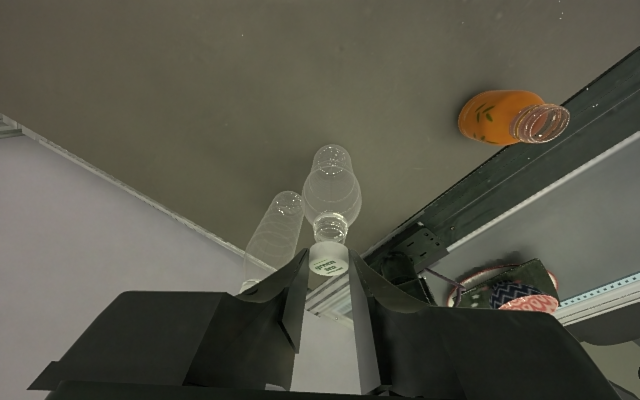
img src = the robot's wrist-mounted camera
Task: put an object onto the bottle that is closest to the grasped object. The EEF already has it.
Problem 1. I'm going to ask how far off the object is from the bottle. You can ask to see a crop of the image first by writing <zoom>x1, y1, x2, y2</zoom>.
<zoom>290, 180, 390, 280</zoom>
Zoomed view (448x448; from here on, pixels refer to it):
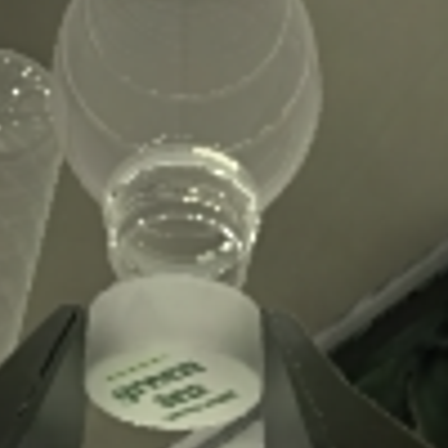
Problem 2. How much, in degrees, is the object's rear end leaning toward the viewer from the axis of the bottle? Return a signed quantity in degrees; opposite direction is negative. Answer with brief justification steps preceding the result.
If it were straight, the object would be seen about 45° from end-on
It's seen about 59° from end-on
Its rear end leans 59 - 45 = 14° away from the viewer, so its leading end points toward the viewer
So: -14
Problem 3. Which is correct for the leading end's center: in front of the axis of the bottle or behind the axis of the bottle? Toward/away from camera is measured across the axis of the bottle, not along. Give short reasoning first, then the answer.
Leading end at (174, 323), bottle at (179, 266)
Gap along the axis ≈ 12.3 mm
Pushed straight on, it lands at (175, 275)
Its miss has a component of 9.3 px away from the viewer
Scale that way ≈ 4.14 px/mm
Offset = 9.3 / 4.14 = 2.2 mm
So: Behind
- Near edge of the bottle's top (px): (181, 211)
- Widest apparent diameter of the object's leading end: 175 px
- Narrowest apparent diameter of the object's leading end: 93 px
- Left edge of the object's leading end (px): (87, 320)
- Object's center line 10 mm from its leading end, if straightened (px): (172, 367)
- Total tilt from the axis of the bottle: 15 deg
